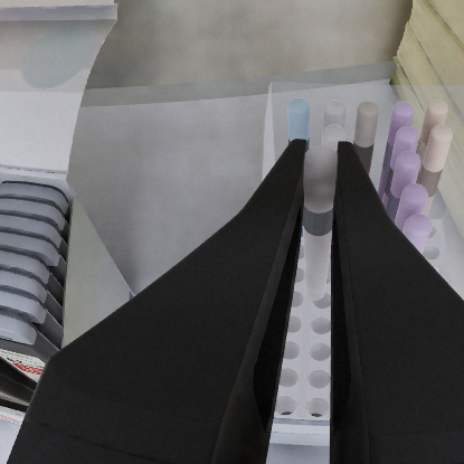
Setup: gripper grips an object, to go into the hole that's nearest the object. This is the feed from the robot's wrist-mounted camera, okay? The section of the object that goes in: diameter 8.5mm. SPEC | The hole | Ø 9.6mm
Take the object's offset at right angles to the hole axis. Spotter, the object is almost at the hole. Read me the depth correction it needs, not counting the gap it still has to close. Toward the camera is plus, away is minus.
-2.8 mm
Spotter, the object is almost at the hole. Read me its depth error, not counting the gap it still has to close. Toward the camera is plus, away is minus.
+2.8 mm
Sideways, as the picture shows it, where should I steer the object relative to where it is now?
Further right
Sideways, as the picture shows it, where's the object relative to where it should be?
Too far left
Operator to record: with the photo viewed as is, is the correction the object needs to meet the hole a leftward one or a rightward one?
Rightward
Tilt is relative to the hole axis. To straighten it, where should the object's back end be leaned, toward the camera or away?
It should be leaned away from the camera.
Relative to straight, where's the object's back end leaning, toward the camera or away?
It's leaning toward the camera.
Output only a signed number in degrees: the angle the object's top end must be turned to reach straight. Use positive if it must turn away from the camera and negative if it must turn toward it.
13
